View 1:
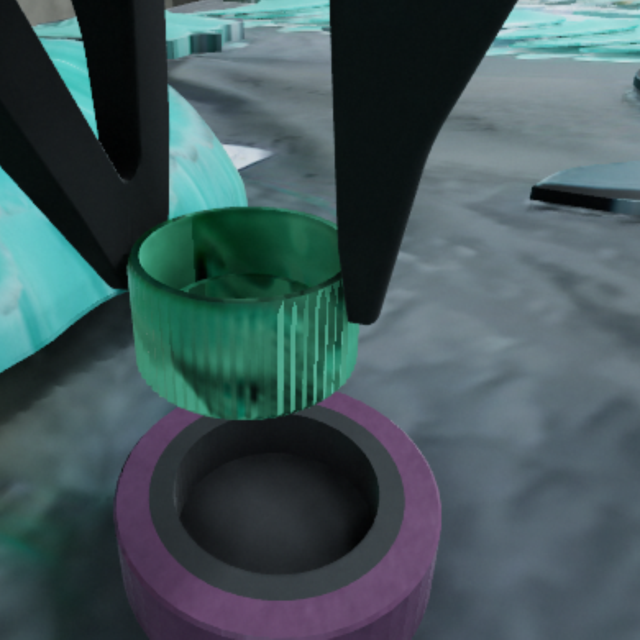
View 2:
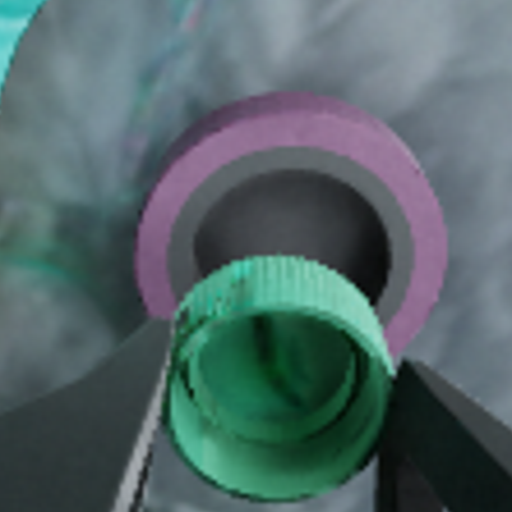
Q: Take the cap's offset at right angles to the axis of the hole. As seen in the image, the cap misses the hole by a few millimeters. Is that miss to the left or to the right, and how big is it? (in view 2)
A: To the left, 4.3 mm

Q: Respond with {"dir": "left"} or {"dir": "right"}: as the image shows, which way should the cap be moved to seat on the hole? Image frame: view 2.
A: {"dir": "right"}

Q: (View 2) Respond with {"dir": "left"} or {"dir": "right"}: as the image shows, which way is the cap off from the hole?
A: {"dir": "left"}

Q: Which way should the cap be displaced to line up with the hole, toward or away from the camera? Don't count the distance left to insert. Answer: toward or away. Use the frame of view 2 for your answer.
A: toward

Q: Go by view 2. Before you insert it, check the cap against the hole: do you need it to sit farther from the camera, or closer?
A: Closer

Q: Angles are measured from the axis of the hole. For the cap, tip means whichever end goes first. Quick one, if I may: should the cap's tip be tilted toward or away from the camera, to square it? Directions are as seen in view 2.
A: Toward

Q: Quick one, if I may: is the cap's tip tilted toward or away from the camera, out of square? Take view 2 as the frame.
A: Away

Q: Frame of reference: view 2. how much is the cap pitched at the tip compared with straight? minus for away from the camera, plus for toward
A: -3°
